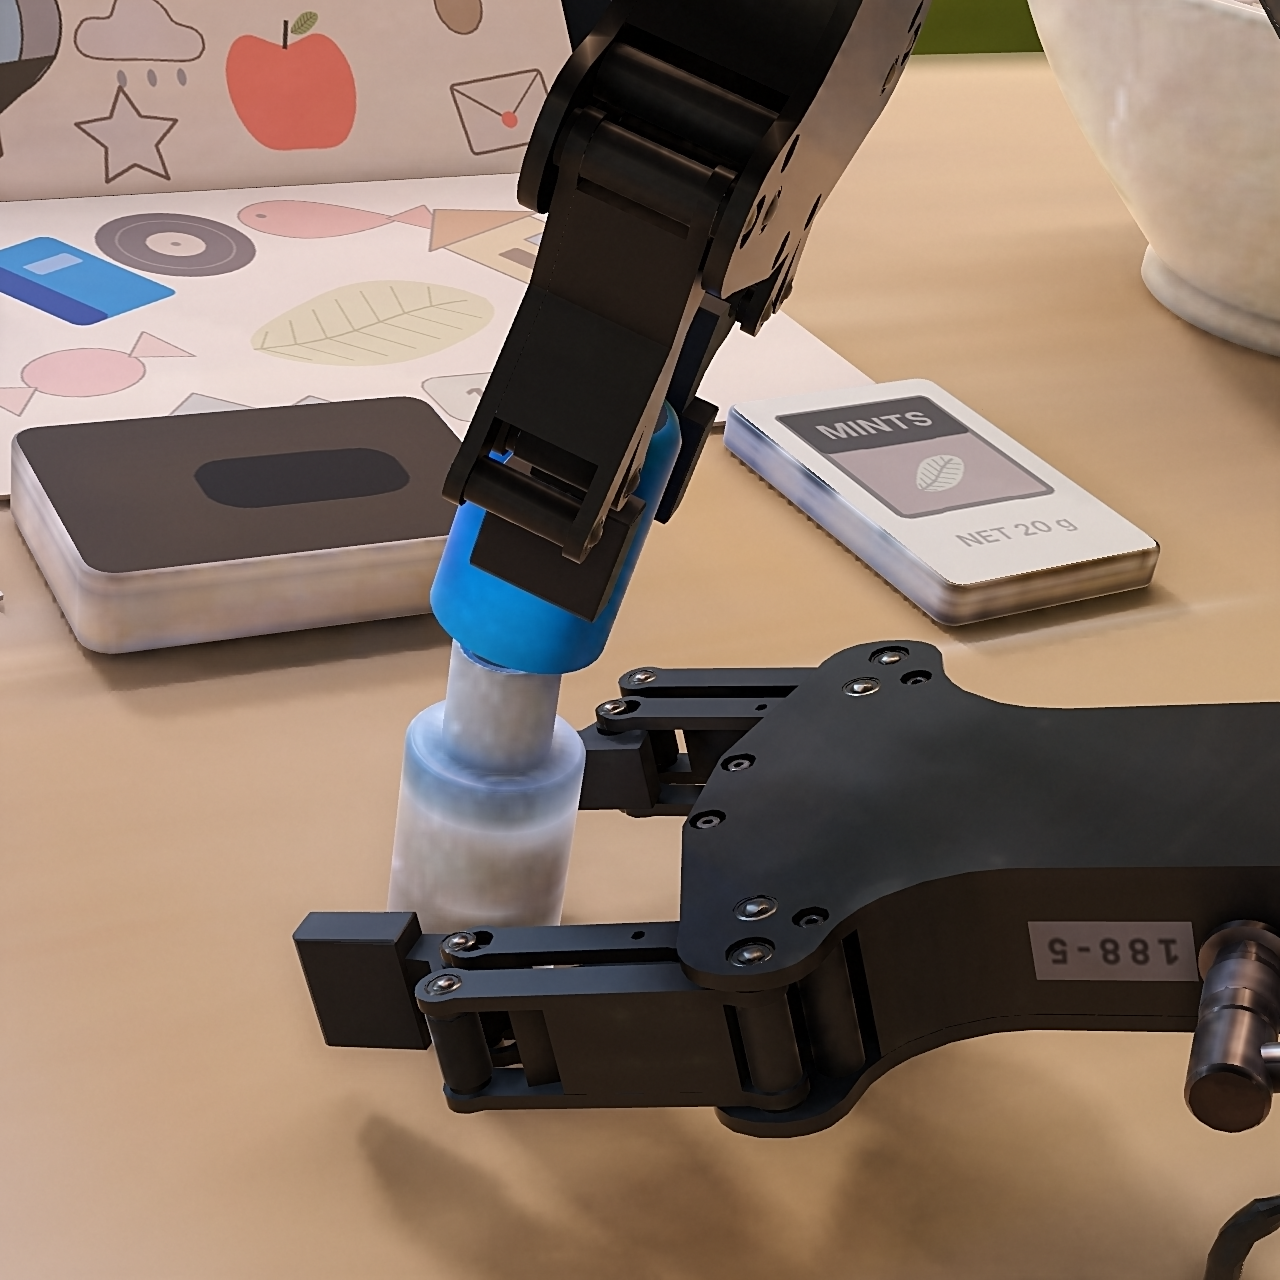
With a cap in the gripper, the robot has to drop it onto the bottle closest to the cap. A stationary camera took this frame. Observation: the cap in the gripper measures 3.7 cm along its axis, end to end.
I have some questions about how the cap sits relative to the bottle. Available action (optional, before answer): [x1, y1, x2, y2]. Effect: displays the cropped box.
[420, 450, 660, 690]
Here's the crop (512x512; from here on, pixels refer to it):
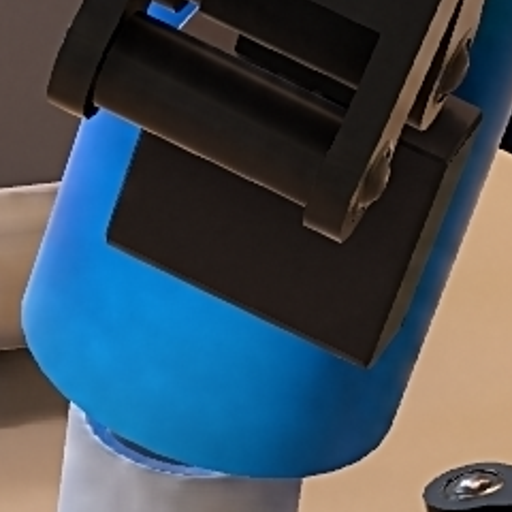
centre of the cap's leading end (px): [210, 356]
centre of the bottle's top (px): [189, 418]
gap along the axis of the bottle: 3 mm
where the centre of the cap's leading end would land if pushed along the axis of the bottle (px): [205, 393]
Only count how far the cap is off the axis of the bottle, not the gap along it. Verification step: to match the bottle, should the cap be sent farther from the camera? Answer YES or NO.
NO
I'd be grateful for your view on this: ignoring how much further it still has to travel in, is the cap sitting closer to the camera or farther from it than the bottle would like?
farther
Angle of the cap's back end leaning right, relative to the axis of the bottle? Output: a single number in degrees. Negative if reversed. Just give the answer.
10
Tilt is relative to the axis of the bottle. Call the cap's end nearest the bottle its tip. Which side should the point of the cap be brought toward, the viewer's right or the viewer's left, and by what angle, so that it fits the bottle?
The viewer's right, 10°
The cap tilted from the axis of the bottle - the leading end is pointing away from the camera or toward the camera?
away
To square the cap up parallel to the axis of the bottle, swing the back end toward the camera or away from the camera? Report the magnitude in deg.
away, 3 deg
